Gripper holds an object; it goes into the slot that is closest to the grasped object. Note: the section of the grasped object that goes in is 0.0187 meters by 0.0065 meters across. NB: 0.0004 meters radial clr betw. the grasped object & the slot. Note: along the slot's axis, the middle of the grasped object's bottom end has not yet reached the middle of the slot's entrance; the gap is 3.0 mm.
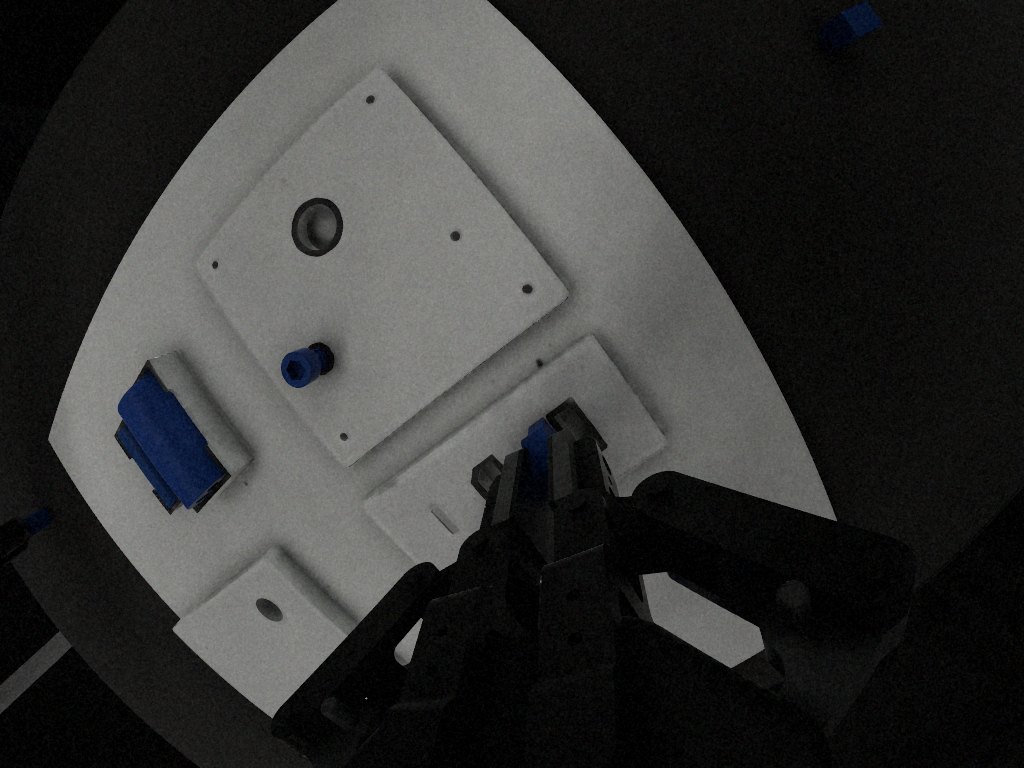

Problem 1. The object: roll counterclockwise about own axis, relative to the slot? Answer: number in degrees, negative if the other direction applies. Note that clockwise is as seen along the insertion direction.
1
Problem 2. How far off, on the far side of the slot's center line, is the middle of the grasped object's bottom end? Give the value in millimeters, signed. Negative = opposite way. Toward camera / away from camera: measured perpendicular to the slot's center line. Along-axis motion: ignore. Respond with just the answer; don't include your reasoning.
1
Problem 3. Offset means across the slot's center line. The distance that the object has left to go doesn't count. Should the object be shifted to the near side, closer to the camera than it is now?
Yes
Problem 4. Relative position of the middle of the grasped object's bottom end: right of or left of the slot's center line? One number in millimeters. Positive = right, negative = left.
-9
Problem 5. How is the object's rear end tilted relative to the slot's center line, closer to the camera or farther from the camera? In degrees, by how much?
Farther, 6°
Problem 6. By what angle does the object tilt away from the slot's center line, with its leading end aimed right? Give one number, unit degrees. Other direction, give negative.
1
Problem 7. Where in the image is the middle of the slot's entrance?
(577, 431)
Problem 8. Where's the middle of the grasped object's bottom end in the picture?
(551, 440)
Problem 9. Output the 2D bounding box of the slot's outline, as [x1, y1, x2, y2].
[553, 405, 601, 456]
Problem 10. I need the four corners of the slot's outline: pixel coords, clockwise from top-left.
(553, 417), (570, 405), (601, 445), (584, 456)
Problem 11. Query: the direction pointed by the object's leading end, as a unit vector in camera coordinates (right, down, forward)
[0.07, -0.38, 0.92]
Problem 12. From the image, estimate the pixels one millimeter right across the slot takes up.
2.8
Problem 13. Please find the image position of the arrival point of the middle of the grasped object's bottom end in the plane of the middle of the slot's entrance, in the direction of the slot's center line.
(551, 437)
